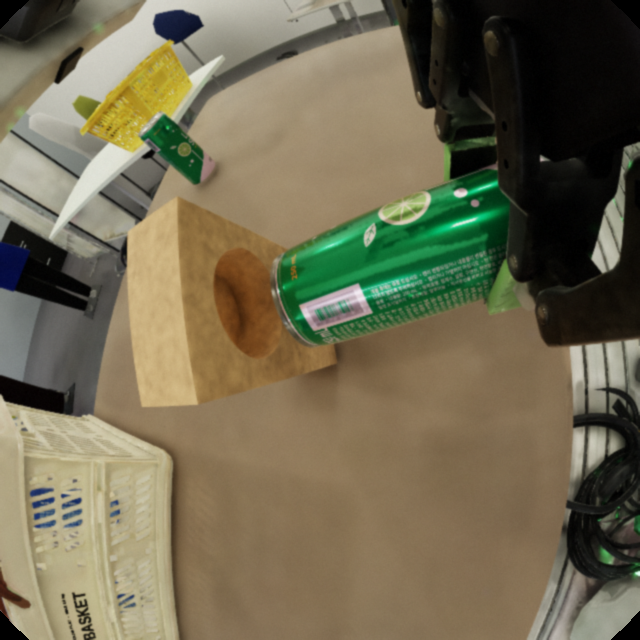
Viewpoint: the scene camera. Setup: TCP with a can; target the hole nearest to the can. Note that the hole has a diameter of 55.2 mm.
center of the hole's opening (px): (252,301)
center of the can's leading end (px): (300,299)
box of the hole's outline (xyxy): [213, 247, 281, 358]
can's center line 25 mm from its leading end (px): (344,283)
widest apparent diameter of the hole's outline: 114 px
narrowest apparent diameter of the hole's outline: 63 px
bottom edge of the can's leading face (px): (317,346)
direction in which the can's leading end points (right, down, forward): [-0.85, 0.28, 0.44]
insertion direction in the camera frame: [-0.91, 0.21, 0.36]
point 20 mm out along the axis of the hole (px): (288,291)
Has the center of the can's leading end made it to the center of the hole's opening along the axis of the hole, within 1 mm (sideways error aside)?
no
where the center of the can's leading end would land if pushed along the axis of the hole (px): (272,307)
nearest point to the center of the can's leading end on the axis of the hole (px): (282,292)
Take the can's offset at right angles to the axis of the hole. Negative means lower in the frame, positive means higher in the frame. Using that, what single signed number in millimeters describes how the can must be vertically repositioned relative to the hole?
+5.5 mm
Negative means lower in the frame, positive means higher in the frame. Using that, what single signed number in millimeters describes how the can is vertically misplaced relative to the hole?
-5.5 mm
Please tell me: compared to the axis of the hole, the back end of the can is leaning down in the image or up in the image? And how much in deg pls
5° up
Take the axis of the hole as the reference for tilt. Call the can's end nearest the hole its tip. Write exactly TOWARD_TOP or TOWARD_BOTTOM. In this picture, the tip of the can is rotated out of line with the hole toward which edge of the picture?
TOWARD_BOTTOM
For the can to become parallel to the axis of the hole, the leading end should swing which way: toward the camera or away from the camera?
toward
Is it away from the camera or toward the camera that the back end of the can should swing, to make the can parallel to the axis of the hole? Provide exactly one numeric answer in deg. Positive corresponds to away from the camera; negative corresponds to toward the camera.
5
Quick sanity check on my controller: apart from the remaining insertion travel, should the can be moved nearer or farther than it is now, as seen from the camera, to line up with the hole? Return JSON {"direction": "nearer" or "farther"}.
{"direction": "nearer"}
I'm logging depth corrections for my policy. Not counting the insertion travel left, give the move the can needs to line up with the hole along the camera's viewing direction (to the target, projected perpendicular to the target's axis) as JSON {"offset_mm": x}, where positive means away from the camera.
{"offset_mm": -17.8}
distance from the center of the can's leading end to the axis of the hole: 1.87 cm
